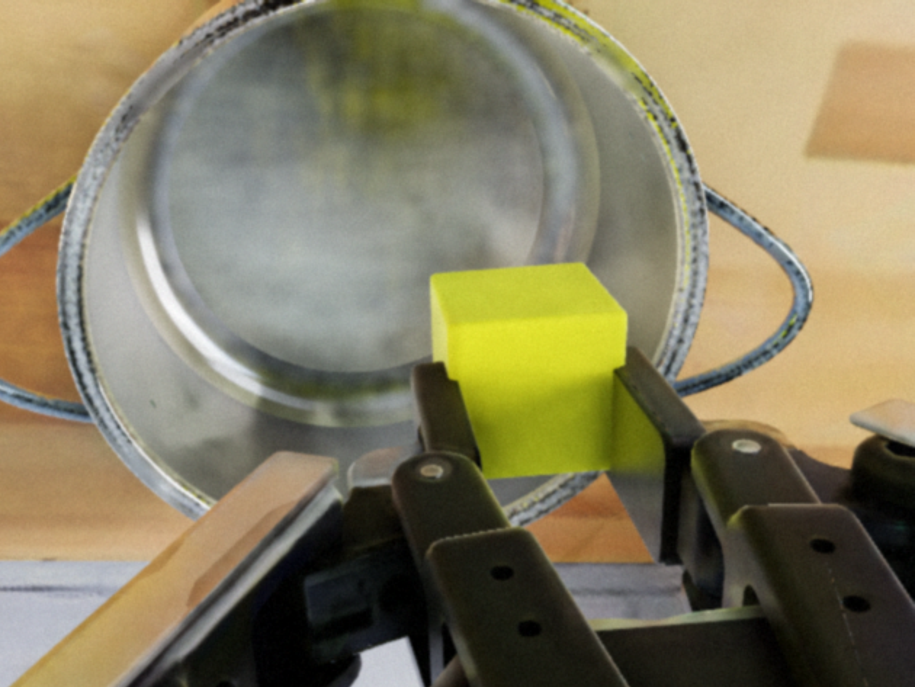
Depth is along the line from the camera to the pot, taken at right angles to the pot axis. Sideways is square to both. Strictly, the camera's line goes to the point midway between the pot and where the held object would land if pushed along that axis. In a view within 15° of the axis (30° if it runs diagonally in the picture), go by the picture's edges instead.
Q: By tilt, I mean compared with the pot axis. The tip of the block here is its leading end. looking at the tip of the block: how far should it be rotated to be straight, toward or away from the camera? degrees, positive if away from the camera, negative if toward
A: -8°
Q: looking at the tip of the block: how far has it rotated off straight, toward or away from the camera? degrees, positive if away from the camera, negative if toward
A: +8°
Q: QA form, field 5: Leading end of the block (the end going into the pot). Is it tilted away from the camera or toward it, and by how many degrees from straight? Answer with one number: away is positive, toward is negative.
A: 8°
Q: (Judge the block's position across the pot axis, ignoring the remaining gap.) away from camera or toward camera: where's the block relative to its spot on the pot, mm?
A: away from camera, 8.6 mm
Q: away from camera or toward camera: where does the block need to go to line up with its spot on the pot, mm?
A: toward camera, 8.6 mm
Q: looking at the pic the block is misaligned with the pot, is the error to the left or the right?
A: to the right
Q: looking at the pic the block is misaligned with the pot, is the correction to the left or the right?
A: to the left
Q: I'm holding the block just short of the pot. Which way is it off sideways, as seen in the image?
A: Right.
